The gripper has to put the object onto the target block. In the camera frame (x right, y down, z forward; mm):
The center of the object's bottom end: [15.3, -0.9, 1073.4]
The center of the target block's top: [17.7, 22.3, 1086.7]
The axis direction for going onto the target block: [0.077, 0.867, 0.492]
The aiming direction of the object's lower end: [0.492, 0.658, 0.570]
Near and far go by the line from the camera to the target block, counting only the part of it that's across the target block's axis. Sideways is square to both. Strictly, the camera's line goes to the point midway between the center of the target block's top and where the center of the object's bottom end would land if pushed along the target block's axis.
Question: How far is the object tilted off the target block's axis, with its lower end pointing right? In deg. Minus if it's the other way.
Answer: 25

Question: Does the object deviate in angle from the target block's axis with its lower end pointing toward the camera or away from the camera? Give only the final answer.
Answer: away

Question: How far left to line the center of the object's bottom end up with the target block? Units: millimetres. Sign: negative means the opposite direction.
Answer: -0.3

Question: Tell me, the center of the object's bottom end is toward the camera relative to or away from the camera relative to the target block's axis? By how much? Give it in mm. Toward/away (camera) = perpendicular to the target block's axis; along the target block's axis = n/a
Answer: toward, 0.1 mm
